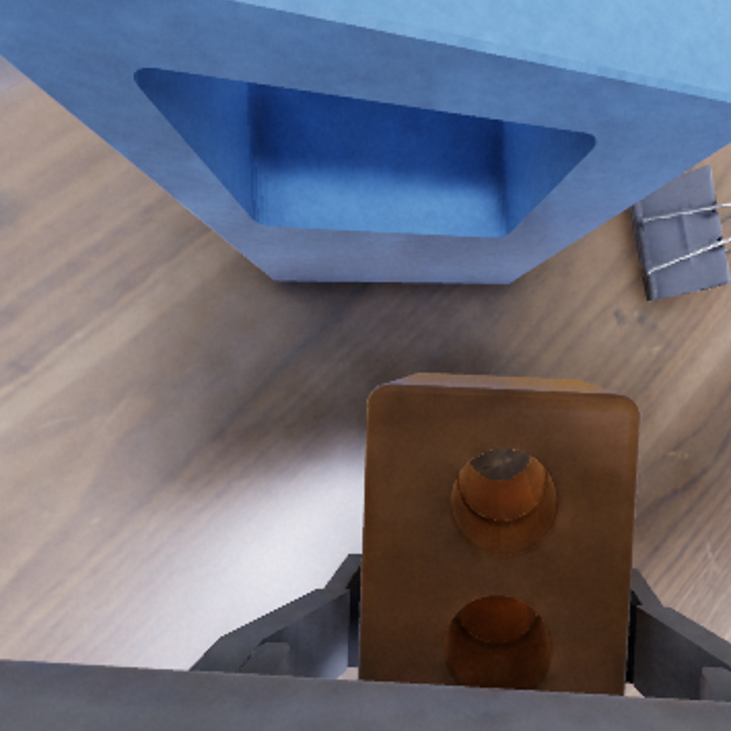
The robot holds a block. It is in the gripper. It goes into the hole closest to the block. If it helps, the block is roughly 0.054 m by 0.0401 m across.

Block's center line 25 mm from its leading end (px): (496,481)
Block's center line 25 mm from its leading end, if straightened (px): (506,482)
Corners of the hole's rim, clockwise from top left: (117,62), (605,135), (505,238), (258,225)
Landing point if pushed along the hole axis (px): (493,229)
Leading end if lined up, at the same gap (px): (408,393)
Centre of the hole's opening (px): (397,189)
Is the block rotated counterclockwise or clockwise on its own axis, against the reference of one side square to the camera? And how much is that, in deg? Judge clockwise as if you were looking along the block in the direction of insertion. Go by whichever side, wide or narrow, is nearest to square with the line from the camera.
Clockwise, 2°
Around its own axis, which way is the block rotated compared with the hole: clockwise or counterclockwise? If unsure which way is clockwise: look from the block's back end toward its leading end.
Counterclockwise
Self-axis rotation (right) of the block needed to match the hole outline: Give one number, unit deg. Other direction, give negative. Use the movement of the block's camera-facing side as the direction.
18
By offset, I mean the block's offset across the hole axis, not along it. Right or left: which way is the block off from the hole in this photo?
It's off to the right.
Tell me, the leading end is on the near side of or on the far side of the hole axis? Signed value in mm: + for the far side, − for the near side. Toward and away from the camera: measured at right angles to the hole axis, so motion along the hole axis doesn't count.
21.0
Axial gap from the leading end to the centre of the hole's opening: 37.4 mm
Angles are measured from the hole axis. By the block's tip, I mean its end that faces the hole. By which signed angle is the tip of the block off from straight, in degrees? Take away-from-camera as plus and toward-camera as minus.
-2°
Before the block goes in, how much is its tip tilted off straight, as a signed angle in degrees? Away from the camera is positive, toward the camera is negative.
-2°
